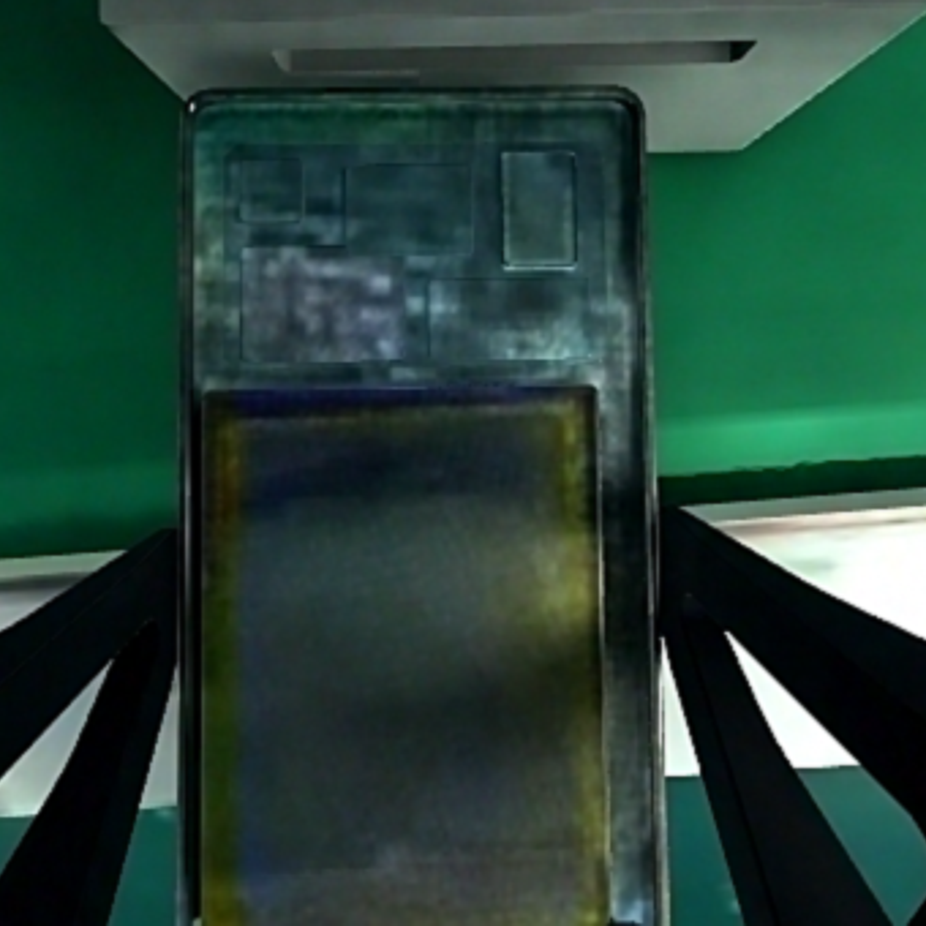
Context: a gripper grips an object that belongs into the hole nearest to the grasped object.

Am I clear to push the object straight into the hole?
No. Swing the object's tail end 4.7° further from the camera, pivoting on its leading end. Turn it 2.8° anticlockwise, as seen from its tail end. Shift the object 17 mm to the right and 2 mm nearer to the camera. Then slide it straight in.

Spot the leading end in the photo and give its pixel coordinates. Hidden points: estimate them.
[414, 94]

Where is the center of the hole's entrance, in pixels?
[509, 56]

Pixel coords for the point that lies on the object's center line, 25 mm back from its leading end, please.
[415, 234]

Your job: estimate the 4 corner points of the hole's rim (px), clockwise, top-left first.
[269, 50], [759, 39], [737, 62], [283, 72]

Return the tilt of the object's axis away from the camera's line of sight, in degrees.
63.8

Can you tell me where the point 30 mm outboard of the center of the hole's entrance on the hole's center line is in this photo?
[509, 231]

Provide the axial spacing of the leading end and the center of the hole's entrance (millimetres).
5

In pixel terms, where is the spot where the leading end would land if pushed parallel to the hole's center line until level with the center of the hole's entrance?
[414, 63]
